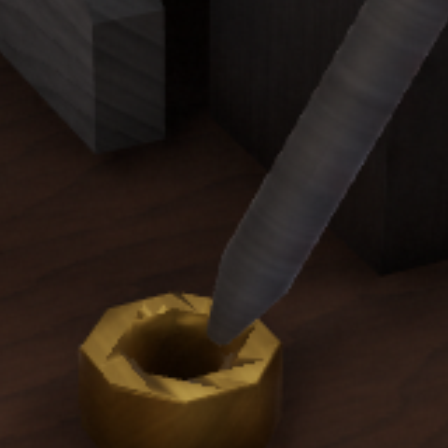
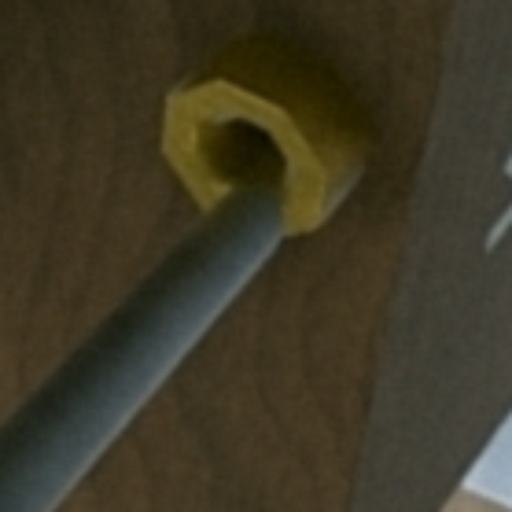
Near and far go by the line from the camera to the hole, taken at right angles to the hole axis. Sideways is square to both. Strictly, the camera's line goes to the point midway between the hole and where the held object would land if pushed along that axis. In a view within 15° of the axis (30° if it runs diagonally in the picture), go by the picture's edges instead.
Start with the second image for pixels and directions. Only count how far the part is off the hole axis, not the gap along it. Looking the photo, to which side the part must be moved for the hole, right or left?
Left

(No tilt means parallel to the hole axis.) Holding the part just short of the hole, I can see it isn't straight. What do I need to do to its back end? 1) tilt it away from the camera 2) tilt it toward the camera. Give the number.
1

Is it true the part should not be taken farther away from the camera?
No
